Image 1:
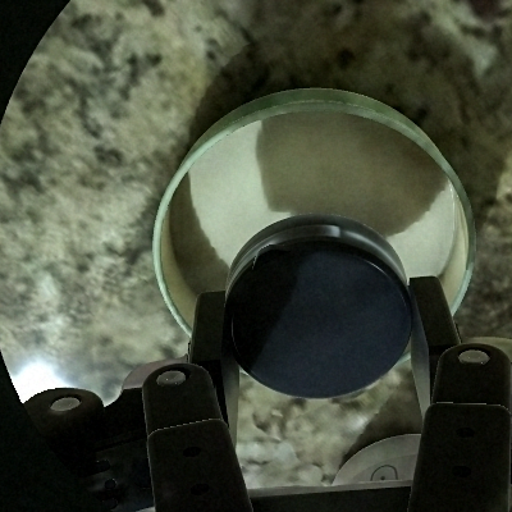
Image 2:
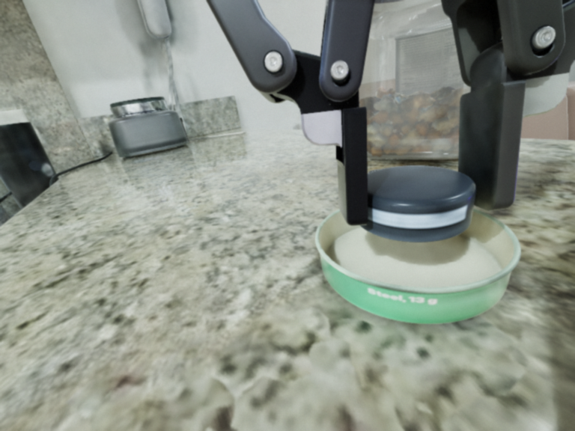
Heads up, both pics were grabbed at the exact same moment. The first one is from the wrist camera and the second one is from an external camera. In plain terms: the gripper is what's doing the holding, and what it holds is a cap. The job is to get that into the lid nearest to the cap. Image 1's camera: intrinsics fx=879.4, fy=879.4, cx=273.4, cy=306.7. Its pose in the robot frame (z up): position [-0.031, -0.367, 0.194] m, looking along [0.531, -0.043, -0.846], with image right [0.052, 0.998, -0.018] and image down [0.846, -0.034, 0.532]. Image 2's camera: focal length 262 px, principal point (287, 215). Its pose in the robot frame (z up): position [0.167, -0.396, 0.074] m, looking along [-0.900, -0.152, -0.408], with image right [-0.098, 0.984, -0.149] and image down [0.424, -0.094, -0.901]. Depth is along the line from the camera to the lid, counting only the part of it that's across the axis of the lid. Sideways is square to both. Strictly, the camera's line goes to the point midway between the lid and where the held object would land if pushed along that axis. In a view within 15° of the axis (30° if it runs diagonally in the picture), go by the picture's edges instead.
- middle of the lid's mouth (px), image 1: (313, 259)
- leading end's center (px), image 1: (316, 292)
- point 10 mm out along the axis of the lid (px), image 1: (314, 281)
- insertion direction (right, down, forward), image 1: [0.02, -0.53, 0.85]
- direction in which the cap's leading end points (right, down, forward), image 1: [0.01, -0.55, 0.83]
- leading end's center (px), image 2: (408, 215)
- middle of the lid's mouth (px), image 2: (403, 229)
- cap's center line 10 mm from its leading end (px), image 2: (409, 191)
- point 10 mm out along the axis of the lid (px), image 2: (404, 207)
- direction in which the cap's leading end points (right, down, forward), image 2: [0.15, 0.89, 0.43]
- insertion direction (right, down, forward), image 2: [0.15, 0.90, 0.41]
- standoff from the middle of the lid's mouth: 8.4 mm
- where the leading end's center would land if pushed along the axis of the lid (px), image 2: (407, 234)
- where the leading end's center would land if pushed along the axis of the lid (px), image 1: (315, 273)
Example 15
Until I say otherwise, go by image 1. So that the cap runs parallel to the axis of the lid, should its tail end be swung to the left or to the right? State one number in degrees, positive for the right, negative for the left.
0
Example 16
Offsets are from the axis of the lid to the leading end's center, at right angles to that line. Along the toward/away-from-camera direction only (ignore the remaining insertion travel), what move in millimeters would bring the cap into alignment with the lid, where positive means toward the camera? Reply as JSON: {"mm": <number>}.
{"mm": 3.8}
